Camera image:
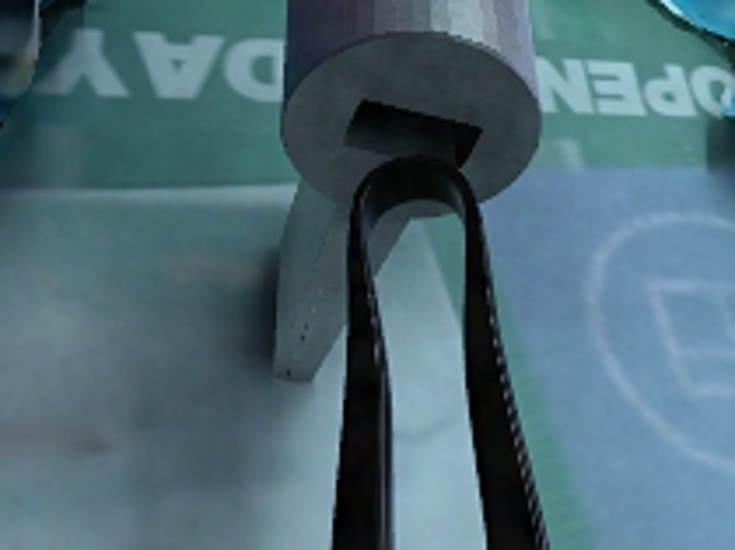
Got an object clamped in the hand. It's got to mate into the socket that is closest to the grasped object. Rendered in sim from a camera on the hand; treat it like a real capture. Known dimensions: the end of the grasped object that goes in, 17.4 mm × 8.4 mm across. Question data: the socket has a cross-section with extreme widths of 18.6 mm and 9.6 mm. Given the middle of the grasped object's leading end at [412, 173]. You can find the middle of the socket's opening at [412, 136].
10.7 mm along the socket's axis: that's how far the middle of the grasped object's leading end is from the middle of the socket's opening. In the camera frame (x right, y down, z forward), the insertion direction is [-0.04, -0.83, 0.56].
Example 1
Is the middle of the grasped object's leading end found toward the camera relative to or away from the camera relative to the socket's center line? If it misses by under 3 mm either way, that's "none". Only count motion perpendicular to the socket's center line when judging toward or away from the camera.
Toward

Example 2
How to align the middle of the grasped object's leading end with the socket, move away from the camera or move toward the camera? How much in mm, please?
4.0 mm away

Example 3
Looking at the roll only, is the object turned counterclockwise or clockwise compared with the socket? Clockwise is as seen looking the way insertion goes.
Counterclockwise

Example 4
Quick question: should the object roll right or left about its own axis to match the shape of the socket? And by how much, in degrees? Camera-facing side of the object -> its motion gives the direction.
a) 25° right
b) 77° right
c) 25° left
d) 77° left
a

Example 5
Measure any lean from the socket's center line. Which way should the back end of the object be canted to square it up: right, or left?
It should be canted left.

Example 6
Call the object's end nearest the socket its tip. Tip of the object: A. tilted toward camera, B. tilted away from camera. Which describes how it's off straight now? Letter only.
A

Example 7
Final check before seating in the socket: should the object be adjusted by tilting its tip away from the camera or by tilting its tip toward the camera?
It should be adjusted by tilting its tip 2° away from the camera.

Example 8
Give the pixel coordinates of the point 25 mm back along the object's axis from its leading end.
[424, 331]

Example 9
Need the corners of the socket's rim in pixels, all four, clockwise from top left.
[360, 98], [484, 128], [460, 171], [340, 145]

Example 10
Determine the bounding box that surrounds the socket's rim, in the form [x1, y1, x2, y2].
[340, 98, 484, 171]

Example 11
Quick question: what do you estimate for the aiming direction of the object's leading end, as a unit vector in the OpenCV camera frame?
[-0.07, -0.85, 0.53]

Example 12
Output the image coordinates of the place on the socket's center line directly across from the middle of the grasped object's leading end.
[414, 193]

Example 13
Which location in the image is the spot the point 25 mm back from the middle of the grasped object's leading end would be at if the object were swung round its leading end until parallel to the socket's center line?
[418, 326]
